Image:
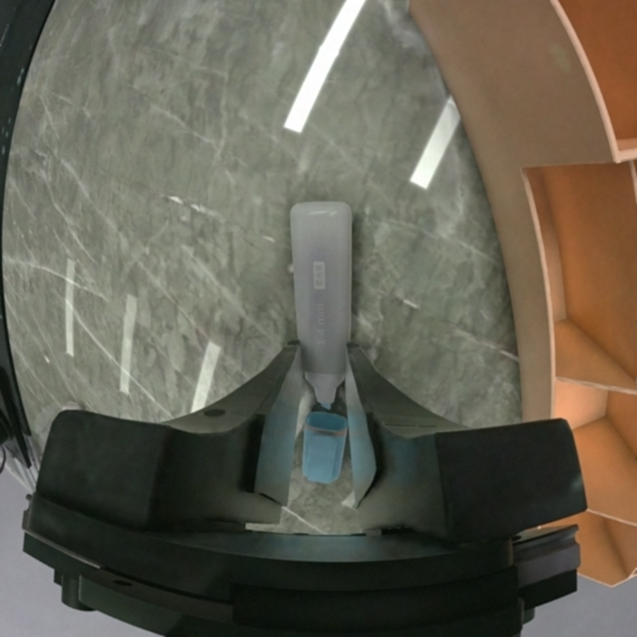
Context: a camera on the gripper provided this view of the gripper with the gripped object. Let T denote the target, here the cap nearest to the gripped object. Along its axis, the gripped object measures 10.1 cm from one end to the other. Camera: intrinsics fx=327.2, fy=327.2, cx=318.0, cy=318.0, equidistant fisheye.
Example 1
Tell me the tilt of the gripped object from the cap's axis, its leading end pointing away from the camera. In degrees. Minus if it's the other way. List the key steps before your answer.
If it were straight, the gripped object would be seen about 52° from end-on
It's seen about 47° from end-on
Its rear end leans 52 - 47 = 5° closer to the camera, so its leading end points farther from the camera
Final answer: +5
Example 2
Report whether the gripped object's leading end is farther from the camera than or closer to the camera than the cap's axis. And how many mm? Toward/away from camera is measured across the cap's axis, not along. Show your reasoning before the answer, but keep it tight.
Leading end at x=327, y=408, cap at x=326, y=421
Gap along the axis ≈ 11.2 mm
Pushed straight in, it lands at x=325, y=424
Its miss has a component of 2.9 px closer to the camera
Scale that way ≈ 1.2 px/mm
Offset = 2.9 / 1.2 = 2.4 mm
Final answer: 2.4 mm closer
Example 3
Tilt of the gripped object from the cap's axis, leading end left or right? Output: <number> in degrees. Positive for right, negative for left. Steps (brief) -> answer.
Leading end at x=327, y=408
50 mm back along its center line: x=325, y=323
If it were straight, that would be at x=336, y=319
The difference has a component of 9.9 px left
At about 2.28 px/mm, that's 9.9 / 2.28 = 4.3 mm
Its rear end leans asin(4.3 / 50) = 5° that way, so its leading end points right
Final answer: +5
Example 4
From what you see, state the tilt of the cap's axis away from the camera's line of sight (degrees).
49
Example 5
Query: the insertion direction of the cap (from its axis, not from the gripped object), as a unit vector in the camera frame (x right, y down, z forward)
[-0.06, 0.92, 0.39]
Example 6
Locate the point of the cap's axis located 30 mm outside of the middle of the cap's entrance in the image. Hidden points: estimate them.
x=331, y=375
